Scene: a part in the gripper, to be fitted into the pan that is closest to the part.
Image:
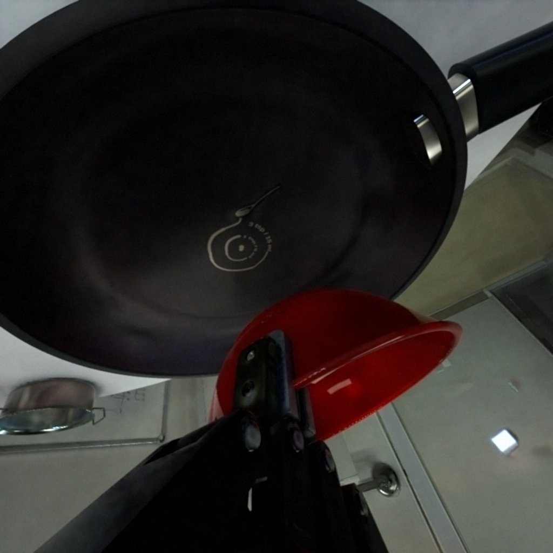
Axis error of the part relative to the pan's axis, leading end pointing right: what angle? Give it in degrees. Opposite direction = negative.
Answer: -8
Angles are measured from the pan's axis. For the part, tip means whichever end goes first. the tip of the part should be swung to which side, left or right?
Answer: right
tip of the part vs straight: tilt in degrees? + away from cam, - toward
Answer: +3°
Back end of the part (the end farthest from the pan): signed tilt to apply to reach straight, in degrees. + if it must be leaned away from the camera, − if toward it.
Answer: 3°
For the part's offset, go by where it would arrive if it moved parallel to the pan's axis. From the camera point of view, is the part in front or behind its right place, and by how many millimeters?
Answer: Behind, 13.2 mm
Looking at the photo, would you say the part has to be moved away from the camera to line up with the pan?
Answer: No
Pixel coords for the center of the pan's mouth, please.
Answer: [257, 294]
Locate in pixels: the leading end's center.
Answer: [296, 334]
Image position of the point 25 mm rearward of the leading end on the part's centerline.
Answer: [312, 365]
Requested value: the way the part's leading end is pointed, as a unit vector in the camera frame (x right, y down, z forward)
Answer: [-0.38, -0.67, 0.64]
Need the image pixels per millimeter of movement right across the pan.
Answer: 1.3
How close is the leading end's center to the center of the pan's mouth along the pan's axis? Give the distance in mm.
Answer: 35.1 mm
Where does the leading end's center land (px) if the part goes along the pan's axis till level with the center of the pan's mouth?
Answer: [283, 296]
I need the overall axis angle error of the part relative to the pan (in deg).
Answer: 8
